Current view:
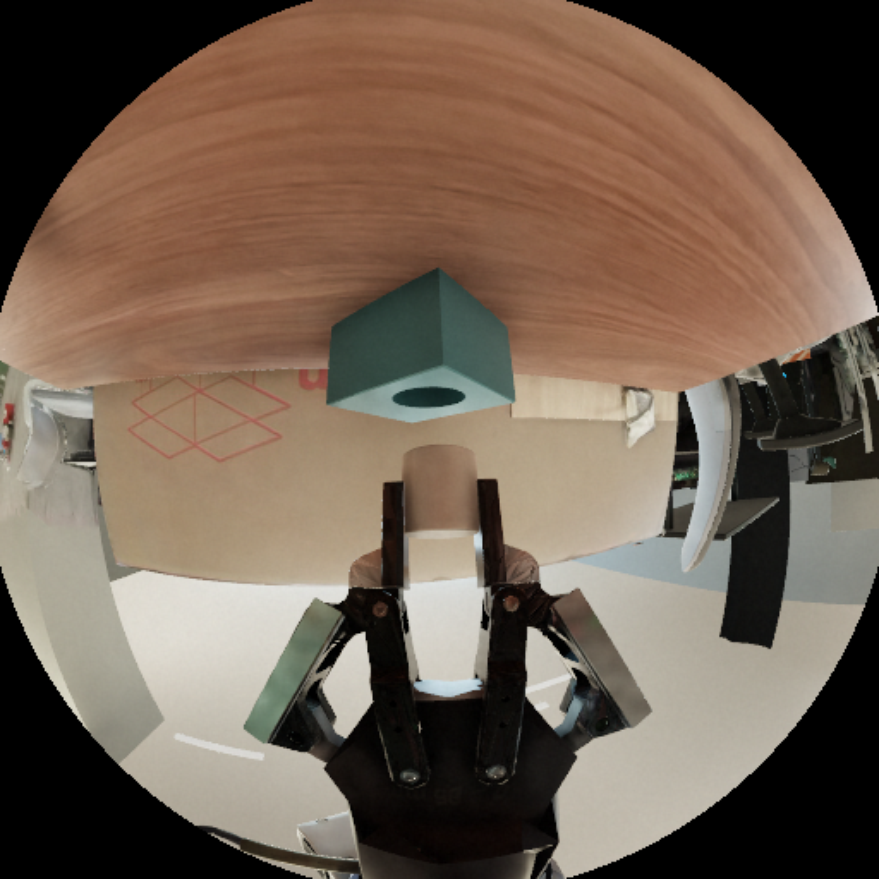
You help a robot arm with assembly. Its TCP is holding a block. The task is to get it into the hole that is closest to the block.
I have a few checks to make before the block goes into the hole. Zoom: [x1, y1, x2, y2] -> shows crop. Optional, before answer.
[330, 300, 610, 580]
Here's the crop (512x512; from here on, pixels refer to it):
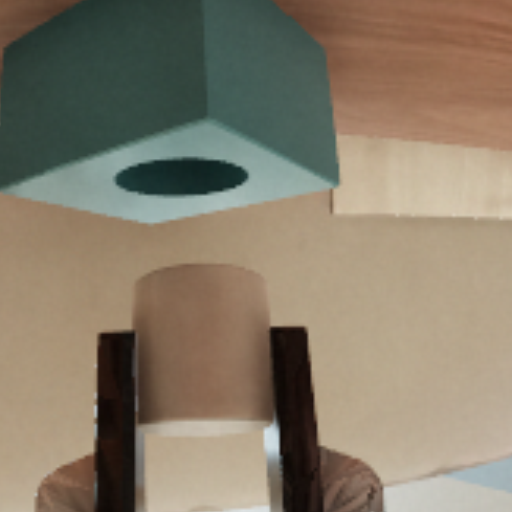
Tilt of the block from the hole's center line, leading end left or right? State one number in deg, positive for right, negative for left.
0
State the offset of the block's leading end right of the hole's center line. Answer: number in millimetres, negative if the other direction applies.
3.1
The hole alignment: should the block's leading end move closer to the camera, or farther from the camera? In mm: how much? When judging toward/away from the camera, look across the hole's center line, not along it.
Unclear from this view: somewhere between 3.0 mm closer and 8.0 mm farther. I'd look again from closer, or from another side.
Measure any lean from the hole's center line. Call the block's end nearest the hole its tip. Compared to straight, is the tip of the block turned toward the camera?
No
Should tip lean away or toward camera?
toward
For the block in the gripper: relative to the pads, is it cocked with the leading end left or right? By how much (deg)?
0 deg
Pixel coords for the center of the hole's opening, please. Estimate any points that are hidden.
(181, 179)
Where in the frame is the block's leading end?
(200, 288)
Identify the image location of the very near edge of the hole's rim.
(180, 158)
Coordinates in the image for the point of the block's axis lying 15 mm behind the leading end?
(202, 357)
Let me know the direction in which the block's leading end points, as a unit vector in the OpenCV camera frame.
[-0.03, -0.92, 0.40]
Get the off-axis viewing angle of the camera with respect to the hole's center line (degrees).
74
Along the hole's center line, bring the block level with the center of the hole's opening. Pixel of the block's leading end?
(195, 173)
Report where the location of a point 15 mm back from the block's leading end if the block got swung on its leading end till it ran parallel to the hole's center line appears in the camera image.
(203, 359)
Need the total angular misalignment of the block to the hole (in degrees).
15
